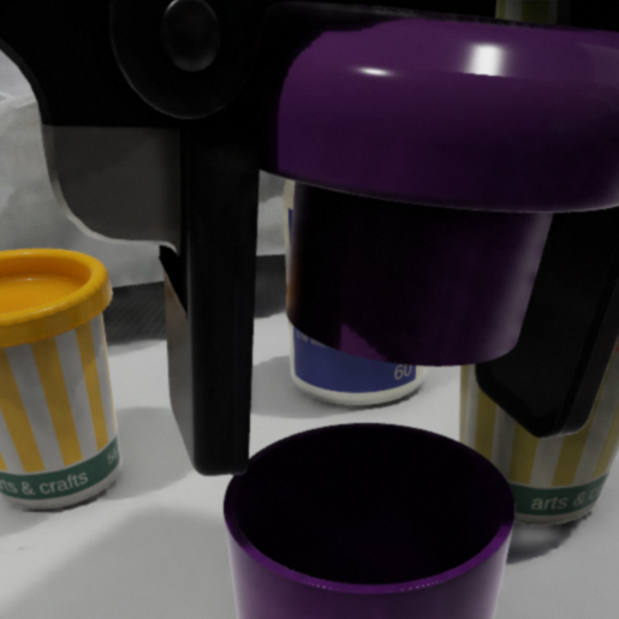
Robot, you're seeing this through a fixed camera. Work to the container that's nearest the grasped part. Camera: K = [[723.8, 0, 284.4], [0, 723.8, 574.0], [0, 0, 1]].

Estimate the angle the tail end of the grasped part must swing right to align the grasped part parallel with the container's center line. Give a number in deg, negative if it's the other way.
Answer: -7
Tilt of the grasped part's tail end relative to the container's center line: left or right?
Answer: Right
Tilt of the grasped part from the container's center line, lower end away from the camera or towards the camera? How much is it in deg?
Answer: Towards, 3°
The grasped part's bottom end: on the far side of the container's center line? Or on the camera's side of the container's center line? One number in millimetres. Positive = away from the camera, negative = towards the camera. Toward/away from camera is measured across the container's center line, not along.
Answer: 1.4
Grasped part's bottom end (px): x=400, y=318
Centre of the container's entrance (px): x=366, y=494
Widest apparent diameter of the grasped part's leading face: 233 px
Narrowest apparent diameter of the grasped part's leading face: 81 px
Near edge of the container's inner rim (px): x=360, y=584
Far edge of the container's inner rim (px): x=371, y=426
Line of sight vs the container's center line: 55°
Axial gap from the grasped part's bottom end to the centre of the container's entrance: 26.1 mm
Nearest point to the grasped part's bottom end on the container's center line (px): x=372, y=322
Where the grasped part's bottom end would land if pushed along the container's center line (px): x=390, y=490
